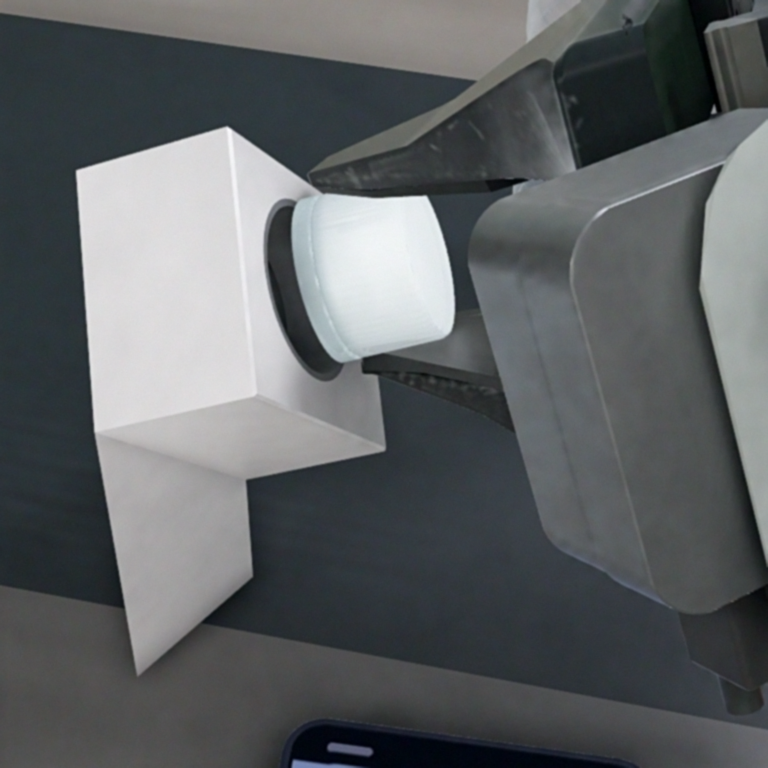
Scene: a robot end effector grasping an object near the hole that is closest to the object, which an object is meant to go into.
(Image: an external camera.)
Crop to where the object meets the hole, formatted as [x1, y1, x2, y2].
[170, 80, 530, 440]
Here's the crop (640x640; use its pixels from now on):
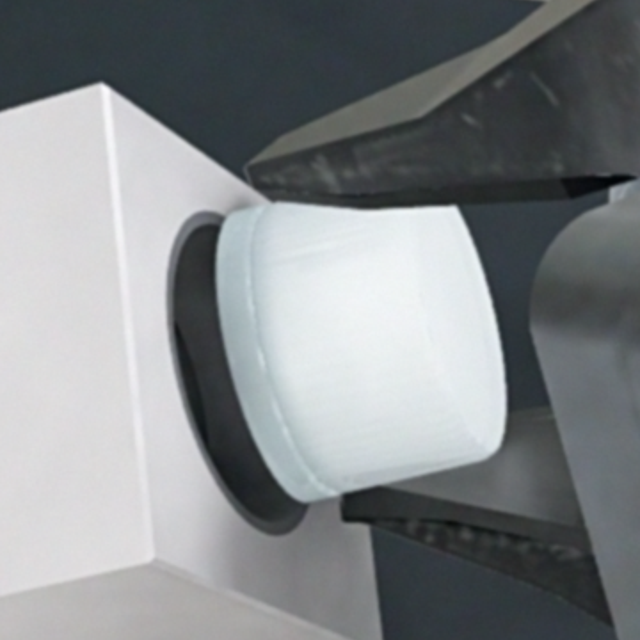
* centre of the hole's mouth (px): [245, 373]
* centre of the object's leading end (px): [274, 356]
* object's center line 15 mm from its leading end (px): [408, 324]
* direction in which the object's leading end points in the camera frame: [-0.94, 0.21, 0.27]
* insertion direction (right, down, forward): [-0.91, 0.20, 0.35]
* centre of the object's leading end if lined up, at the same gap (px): [271, 366]
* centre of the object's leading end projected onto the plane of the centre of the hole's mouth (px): [248, 363]
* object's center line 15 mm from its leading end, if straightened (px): [405, 324]

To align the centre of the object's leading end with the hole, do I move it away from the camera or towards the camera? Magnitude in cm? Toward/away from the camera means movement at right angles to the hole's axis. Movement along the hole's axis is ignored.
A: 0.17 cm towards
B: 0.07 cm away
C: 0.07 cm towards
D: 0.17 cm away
A

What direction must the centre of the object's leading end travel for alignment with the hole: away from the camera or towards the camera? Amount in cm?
0.17 cm towards

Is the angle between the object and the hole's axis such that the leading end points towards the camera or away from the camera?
towards

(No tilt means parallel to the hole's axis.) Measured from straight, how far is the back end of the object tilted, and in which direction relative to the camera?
4.9°, away from the camera
